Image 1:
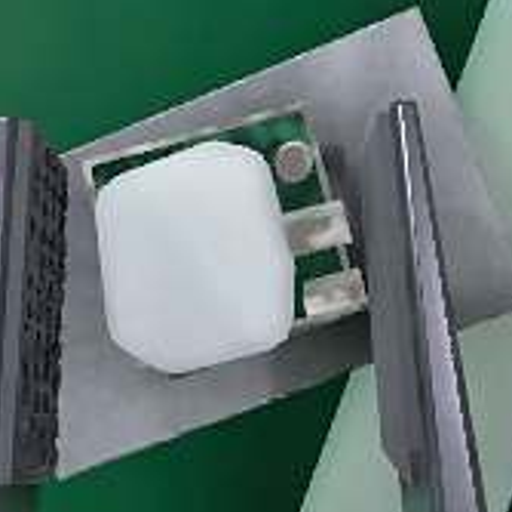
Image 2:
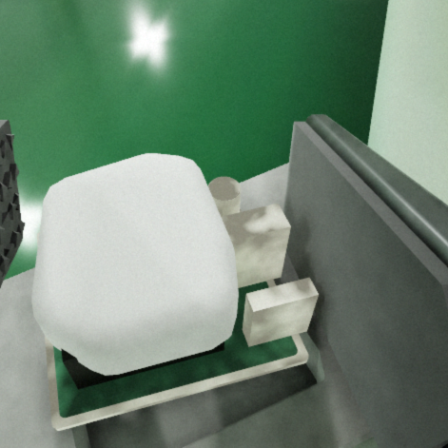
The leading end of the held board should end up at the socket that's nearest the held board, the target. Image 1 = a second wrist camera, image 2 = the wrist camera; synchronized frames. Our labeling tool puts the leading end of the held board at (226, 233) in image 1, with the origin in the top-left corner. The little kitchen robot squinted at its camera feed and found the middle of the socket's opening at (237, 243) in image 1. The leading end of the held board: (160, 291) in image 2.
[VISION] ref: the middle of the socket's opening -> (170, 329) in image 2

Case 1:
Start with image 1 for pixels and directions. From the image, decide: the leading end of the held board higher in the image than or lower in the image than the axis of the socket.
Higher
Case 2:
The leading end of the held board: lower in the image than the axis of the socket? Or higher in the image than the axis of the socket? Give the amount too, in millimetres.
Higher, 2.9 mm
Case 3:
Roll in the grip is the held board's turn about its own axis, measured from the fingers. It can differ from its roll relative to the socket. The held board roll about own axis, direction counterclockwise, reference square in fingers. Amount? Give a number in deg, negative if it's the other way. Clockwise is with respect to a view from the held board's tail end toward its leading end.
+13
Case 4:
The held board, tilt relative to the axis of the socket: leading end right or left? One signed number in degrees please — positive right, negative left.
-6
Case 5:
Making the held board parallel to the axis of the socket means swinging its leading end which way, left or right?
Right
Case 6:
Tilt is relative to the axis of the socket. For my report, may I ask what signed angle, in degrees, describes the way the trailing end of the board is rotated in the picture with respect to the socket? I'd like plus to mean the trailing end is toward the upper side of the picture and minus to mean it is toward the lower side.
-3°
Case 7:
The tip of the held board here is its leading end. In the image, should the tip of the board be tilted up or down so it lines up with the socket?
down
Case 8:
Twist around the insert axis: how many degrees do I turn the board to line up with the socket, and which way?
7°, counterclockwise
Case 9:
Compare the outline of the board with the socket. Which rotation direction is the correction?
Counterclockwise
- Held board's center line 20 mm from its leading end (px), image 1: (212, 256)
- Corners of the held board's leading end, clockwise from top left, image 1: (82, 160), (314, 98), (368, 305), (139, 365)
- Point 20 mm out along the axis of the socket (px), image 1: (212, 259)
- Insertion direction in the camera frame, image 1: [0.11, 0.00, 0.99]
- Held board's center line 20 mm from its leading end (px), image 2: (150, 225)
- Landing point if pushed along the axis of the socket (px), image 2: (169, 315)
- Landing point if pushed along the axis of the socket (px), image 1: (236, 227)
